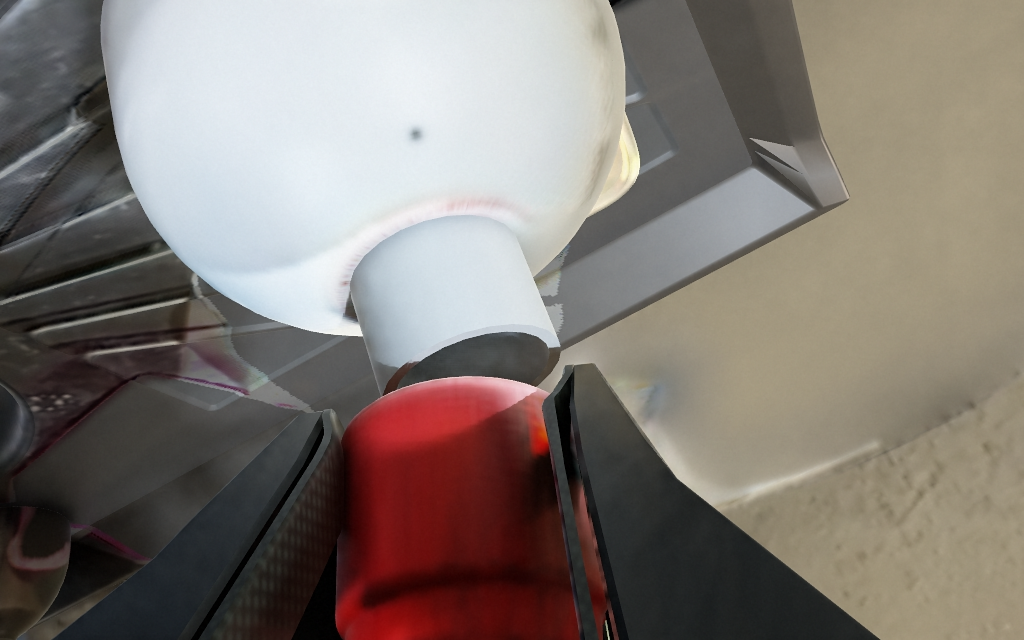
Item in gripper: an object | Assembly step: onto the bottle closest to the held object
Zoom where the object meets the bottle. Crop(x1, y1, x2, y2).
crop(180, 170, 650, 640)
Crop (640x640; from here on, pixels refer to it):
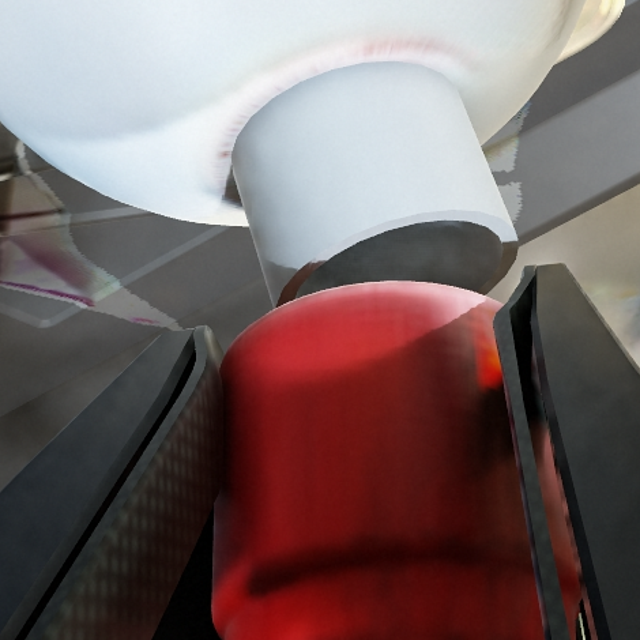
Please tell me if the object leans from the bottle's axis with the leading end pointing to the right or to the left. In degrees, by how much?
13° right
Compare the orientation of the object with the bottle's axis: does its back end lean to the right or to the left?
Left
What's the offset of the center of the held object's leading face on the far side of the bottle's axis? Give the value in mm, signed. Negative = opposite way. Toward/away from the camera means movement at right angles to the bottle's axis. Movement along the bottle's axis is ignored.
-0.6
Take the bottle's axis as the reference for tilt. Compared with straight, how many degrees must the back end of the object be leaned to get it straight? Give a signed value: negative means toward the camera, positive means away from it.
+8°
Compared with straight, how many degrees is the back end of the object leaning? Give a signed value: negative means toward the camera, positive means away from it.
-8°
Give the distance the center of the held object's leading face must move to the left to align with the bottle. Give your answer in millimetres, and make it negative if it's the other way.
-3.5
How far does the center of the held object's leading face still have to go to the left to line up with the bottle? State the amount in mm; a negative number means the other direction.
-3.5
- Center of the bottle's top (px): (399, 282)
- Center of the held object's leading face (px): (385, 363)
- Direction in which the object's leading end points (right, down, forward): [-0.08, -0.80, 0.59]
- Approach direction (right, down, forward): [-0.32, -0.82, 0.48]
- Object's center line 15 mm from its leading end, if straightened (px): (440, 526)
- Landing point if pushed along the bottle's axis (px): (361, 292)
